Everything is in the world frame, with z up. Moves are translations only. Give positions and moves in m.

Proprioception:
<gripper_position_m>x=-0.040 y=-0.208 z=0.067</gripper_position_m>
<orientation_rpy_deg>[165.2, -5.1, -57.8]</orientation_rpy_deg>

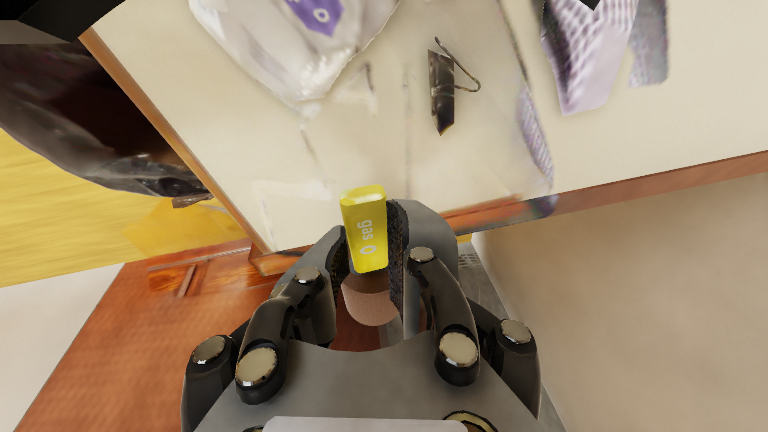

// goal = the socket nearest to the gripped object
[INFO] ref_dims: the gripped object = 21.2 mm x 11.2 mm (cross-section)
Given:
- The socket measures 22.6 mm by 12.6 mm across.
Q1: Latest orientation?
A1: [165.2, -5.1, -57.8]
